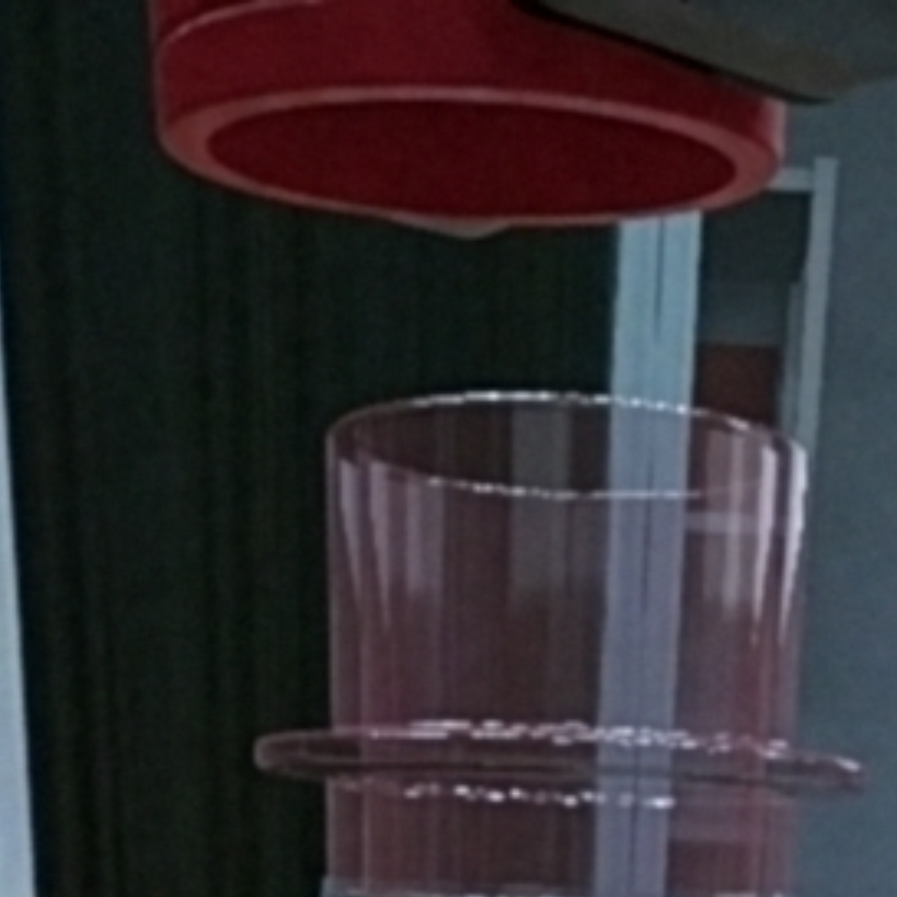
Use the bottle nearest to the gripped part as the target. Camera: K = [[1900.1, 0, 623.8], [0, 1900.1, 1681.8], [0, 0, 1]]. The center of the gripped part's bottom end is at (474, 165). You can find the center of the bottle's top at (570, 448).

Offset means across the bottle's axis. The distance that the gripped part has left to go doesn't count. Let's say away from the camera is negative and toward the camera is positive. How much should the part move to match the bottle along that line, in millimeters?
-2.4 mm
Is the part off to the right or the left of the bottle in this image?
The left
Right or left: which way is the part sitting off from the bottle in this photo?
left
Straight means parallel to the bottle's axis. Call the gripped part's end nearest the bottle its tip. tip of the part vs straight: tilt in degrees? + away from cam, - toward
+6°
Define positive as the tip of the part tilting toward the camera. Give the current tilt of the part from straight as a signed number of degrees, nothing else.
-6
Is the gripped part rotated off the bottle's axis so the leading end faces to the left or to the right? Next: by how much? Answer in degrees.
2° right
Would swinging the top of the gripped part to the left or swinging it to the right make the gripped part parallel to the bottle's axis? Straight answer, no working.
right
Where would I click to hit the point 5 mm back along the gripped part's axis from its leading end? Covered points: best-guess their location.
(472, 30)
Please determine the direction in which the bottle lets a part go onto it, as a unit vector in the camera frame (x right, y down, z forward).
[-0.05, 0.92, 0.38]
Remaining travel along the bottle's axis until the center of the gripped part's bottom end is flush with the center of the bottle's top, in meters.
0.0108 m
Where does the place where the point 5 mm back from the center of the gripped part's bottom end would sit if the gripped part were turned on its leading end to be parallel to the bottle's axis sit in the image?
(476, 34)
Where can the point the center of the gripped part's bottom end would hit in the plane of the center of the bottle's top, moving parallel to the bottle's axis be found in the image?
(469, 430)
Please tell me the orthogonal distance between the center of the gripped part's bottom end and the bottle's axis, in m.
0.0056
